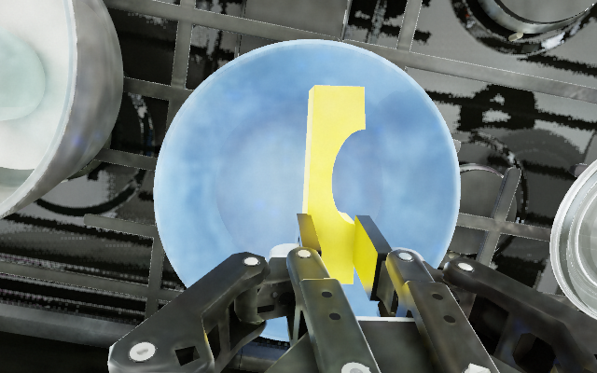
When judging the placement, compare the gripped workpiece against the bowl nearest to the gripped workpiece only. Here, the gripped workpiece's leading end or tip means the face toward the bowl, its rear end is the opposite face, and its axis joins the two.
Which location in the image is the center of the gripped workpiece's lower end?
(326,183)
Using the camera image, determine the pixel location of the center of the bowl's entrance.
(306,205)
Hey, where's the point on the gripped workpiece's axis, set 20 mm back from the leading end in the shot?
(333,189)
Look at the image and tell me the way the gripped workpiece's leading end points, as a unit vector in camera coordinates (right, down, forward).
[0.00, -0.24, 0.97]
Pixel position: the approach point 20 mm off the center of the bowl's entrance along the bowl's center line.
(310,213)
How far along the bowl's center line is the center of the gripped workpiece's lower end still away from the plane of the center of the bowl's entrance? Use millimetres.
Can't tell exactly from nearly end-on: about 2 to 23 mm. A side view would help.
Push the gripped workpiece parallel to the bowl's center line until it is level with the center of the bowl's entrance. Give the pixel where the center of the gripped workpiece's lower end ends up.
(324,181)
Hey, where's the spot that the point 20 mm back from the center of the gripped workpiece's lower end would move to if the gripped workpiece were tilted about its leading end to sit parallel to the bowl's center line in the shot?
(333,189)
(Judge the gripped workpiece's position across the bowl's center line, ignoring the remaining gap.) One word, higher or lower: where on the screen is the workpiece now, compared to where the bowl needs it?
higher
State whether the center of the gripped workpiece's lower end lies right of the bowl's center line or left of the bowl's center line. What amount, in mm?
Right, 9.4 mm
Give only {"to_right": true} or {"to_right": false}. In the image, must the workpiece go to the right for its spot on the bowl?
{"to_right": false}
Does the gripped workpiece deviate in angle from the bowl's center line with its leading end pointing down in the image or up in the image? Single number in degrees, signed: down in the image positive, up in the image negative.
0
